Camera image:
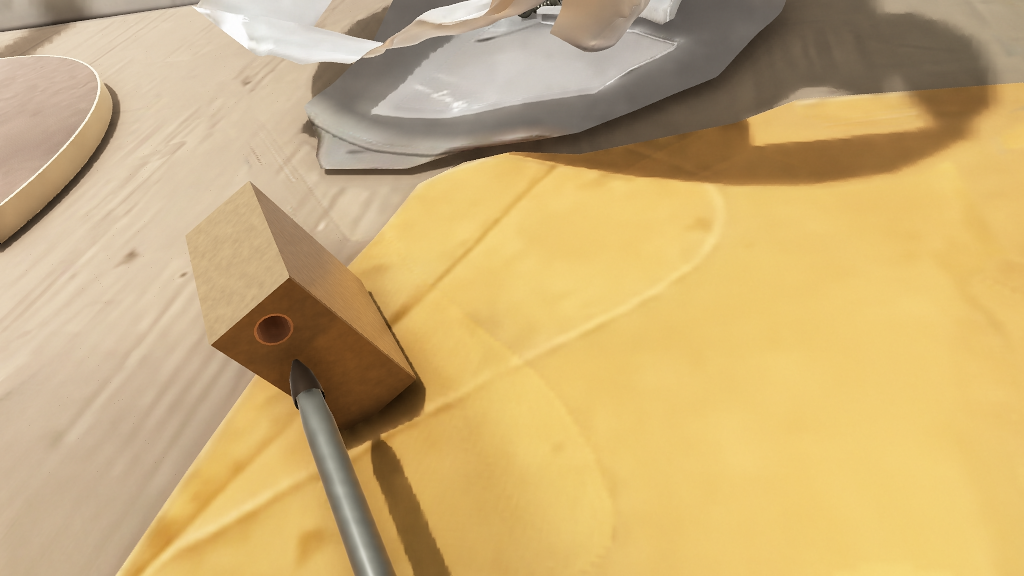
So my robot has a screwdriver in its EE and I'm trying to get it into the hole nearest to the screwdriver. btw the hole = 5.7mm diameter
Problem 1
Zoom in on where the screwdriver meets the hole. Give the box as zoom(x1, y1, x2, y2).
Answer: zoom(190, 280, 390, 480)
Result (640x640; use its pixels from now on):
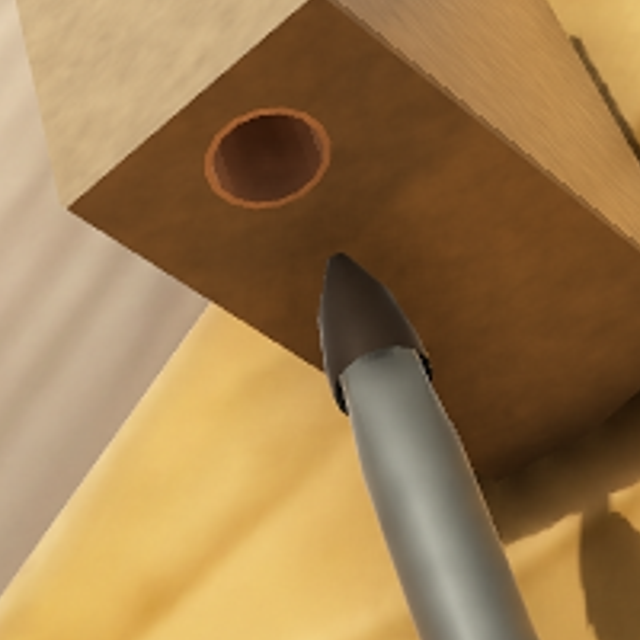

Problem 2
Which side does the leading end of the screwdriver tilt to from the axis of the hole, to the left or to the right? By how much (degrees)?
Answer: 0.3 deg left

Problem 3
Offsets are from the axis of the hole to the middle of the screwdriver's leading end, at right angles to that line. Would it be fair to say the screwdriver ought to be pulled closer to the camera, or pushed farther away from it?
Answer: pulled

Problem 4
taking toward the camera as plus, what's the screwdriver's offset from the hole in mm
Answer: -7.1 mm

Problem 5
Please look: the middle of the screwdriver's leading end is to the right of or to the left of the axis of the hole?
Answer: right

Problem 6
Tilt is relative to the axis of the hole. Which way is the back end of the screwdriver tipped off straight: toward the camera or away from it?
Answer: The back end is tipped away from the camera.

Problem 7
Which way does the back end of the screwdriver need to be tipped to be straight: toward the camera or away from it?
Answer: The back end needs to be tipped toward the camera.

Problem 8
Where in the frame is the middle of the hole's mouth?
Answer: [268, 158]

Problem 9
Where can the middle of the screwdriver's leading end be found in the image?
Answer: [338, 261]

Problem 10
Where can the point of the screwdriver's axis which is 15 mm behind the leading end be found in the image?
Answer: [408, 449]

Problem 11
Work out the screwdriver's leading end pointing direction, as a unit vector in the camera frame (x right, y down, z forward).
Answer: [-0.46, -0.55, 0.70]

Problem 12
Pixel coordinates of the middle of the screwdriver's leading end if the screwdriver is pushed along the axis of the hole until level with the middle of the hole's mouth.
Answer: [332, 245]

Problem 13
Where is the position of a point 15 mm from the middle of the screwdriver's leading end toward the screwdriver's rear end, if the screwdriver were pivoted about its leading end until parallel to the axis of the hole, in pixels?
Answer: [403, 440]
